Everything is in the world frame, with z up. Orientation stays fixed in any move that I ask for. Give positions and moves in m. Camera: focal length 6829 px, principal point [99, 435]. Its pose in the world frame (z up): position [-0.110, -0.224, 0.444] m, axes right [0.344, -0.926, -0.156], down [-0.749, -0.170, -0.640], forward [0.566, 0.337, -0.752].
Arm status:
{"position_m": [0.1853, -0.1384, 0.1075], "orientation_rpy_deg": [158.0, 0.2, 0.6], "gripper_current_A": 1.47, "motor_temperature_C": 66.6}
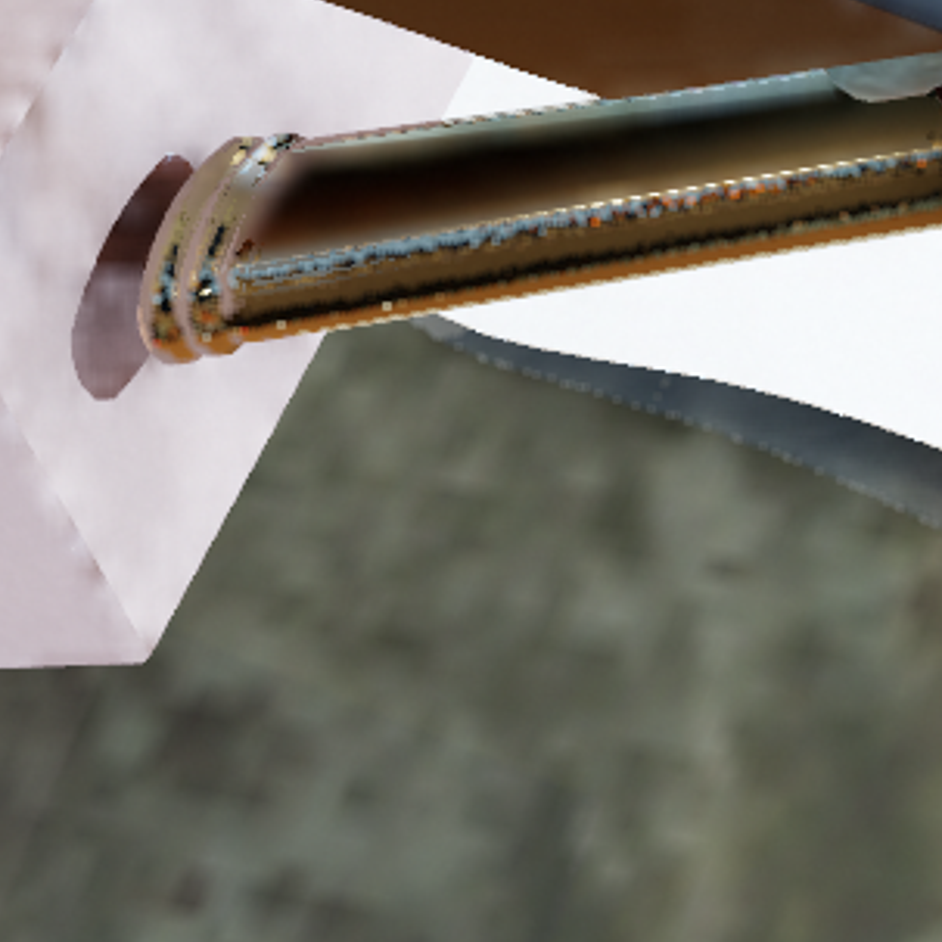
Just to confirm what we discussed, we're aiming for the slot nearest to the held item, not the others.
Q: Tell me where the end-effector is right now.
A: [0.1853, -0.1384, 0.1075]
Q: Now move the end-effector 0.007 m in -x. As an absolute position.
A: [0.1783, -0.1384, 0.1075]
